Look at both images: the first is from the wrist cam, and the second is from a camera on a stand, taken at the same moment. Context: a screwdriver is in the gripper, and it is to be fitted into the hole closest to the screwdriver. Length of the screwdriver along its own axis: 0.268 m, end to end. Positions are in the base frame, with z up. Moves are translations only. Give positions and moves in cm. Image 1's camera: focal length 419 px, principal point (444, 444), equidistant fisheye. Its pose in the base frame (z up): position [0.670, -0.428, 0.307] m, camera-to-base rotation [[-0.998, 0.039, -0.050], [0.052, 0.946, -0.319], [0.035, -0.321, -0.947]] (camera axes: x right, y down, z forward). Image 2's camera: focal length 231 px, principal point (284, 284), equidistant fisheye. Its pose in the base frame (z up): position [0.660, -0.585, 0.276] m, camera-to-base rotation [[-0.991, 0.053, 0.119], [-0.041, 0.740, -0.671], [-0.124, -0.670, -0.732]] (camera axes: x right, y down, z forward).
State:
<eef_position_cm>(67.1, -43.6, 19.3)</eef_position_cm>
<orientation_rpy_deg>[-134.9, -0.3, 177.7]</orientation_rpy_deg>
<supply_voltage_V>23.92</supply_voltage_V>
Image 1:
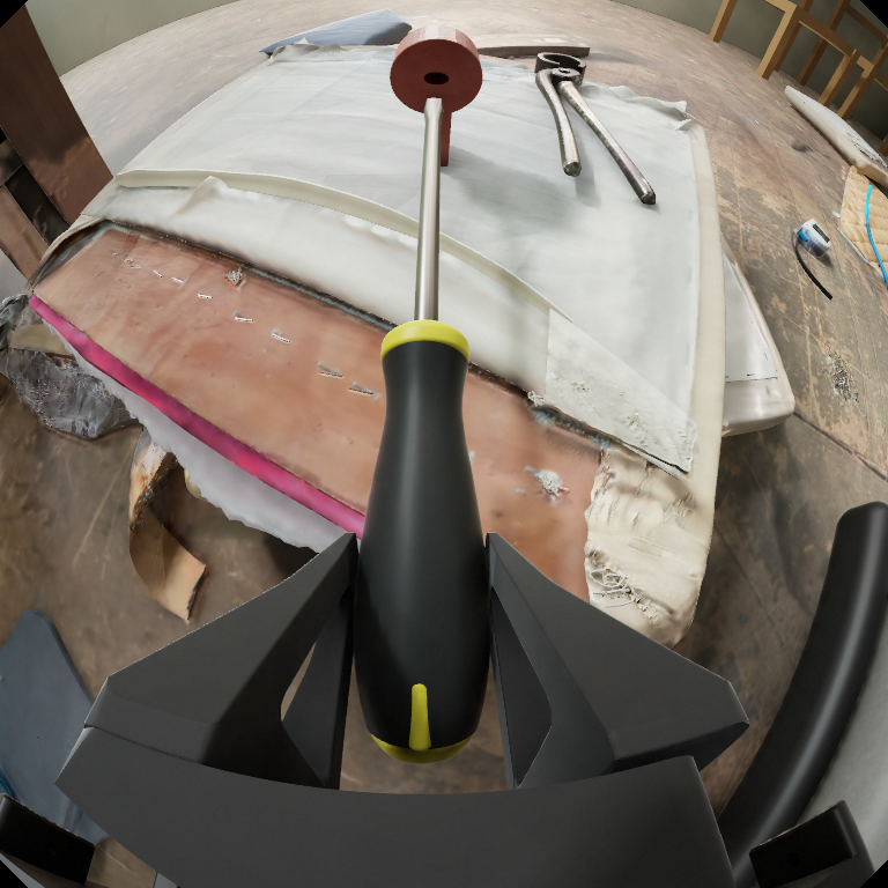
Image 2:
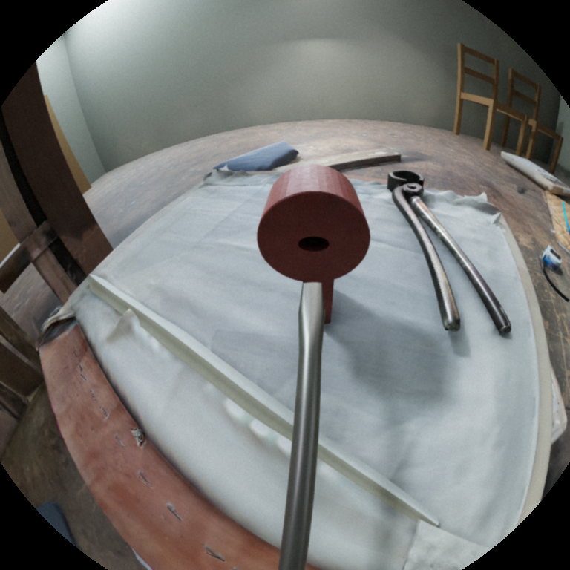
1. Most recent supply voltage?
23.92 V

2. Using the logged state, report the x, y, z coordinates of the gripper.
(67.1, -43.6, 19.3)
